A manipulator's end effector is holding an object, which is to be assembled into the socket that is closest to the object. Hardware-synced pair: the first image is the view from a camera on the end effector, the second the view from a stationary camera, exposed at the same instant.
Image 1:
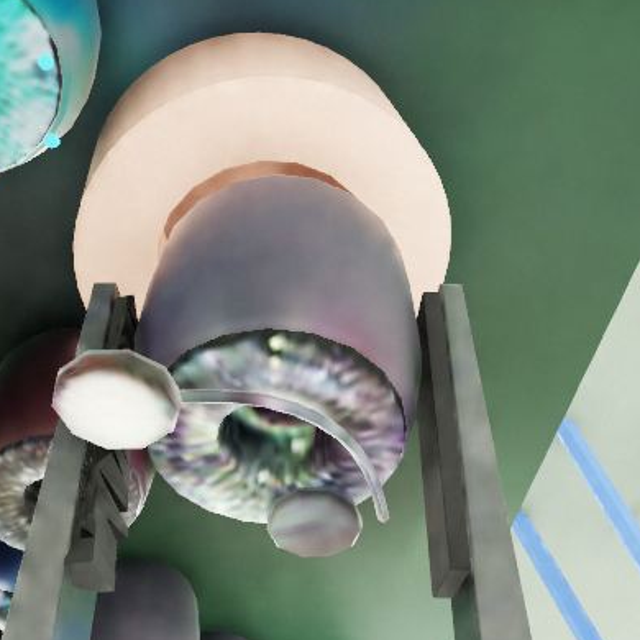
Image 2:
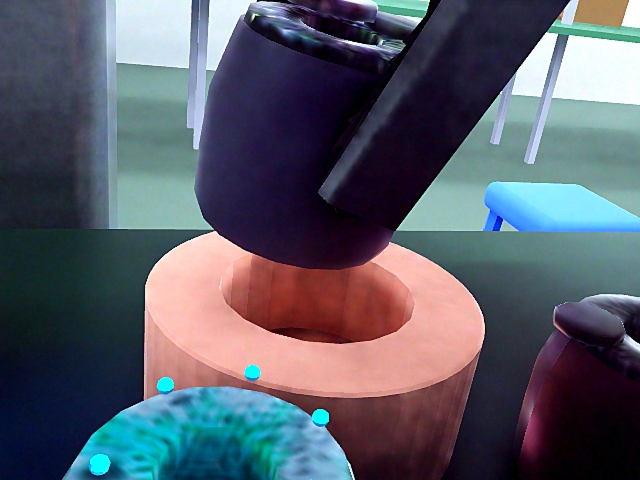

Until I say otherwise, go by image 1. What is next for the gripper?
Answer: Swing the object's rear end 8 degrees right and 3 degrees to the near side, pivoting on its leading end. Shift the object 2.7 mm left and 9.2 mm to the far side. Then push it straight in.
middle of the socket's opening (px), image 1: (267, 263)
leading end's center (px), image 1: (282, 274)
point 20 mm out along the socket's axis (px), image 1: (276, 309)
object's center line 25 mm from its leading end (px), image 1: (278, 353)
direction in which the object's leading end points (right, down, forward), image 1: [0.01, -0.57, 0.82]
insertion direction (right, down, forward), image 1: [-0.13, -0.50, 0.85]
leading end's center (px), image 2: (292, 216)
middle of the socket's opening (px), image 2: (317, 288)
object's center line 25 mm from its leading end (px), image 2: (317, 123)
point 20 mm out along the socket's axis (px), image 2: (327, 220)
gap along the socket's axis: 21.4 mm
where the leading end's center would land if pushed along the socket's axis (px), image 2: (284, 290)
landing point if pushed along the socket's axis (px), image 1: (272, 227)
